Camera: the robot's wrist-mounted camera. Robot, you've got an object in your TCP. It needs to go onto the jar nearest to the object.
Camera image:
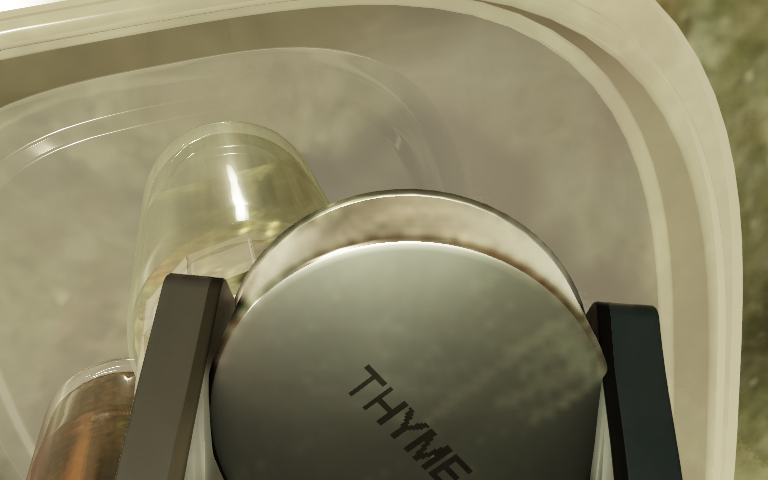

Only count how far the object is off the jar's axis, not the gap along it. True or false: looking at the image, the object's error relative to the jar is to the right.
True

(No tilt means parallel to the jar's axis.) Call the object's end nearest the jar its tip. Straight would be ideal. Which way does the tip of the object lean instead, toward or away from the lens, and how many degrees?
Away from the lens, 5°

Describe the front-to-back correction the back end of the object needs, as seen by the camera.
Leaning away from the camera

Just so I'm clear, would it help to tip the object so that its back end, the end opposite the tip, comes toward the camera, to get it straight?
No

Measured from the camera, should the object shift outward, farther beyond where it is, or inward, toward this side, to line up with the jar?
Outward

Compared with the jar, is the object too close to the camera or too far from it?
Too close

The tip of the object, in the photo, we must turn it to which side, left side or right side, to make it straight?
left

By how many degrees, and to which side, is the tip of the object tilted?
14° to the right

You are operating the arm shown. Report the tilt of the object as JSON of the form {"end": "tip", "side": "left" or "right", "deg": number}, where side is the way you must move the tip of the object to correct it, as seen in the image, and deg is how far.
{"end": "tip", "side": "left", "deg": 14}
